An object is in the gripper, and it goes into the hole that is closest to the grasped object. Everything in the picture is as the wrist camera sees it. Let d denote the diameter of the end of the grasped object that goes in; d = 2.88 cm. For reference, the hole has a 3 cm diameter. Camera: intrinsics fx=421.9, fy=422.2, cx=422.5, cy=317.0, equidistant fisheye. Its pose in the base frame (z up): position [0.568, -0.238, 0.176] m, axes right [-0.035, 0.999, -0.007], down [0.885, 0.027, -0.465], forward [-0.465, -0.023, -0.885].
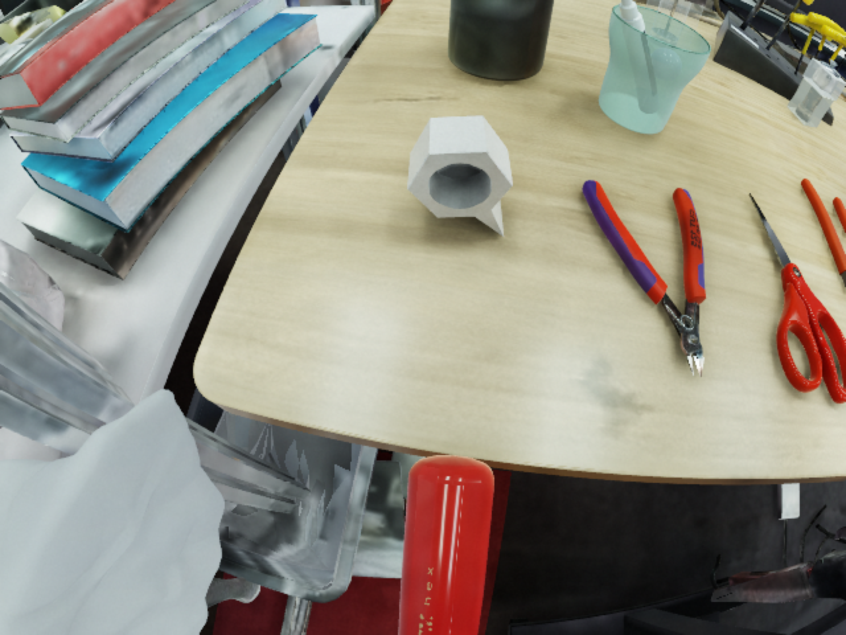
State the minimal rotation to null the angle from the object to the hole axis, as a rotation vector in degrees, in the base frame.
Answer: [0, -15, 2]
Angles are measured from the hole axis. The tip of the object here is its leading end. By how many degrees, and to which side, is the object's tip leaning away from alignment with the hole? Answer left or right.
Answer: 3 degrees, right
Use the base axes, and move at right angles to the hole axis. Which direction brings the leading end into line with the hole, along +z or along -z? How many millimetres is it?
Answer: 0.1 mm -z
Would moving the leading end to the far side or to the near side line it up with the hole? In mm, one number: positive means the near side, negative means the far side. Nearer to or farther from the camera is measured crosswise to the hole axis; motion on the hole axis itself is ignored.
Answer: -0.3
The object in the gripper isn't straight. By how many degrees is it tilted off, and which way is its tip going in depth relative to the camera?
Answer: 15°, tip toward the camera
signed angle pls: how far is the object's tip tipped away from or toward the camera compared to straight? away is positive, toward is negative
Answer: -15°
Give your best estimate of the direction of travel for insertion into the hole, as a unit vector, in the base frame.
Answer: [-1.00, 0.00, 0.00]
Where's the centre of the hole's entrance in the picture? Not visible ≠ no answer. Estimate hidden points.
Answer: [460, 187]
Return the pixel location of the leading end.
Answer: [453, 455]
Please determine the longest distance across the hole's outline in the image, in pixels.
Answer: 64
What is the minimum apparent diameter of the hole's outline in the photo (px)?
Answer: 45
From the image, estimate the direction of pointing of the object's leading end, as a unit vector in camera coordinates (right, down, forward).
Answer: [0.07, -0.97, 0.22]
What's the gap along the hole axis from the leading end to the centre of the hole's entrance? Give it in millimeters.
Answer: 120.0 mm
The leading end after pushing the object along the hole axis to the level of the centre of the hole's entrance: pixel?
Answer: [453, 186]
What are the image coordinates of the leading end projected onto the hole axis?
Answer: [462, 455]
